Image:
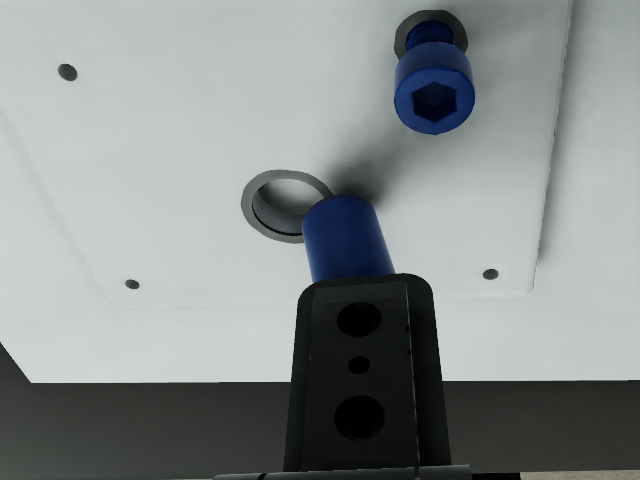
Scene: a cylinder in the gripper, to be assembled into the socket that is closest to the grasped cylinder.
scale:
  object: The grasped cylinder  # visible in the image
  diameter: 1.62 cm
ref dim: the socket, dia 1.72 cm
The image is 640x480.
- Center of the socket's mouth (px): [289, 208]
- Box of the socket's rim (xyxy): [251, 178, 327, 236]

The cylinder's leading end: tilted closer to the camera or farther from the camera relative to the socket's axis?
Farther
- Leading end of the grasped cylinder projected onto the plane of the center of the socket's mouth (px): [340, 204]

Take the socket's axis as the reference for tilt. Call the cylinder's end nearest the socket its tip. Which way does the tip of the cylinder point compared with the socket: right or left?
Left

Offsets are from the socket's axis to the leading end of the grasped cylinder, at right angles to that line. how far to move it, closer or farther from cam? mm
farther, 3.0 mm

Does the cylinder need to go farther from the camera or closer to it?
Farther from the camera, by 3.0 mm.
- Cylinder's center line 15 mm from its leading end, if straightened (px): [334, 274]
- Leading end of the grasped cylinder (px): [338, 222]
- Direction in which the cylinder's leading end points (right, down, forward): [-0.15, -0.66, 0.73]
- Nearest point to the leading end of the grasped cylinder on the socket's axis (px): [286, 226]
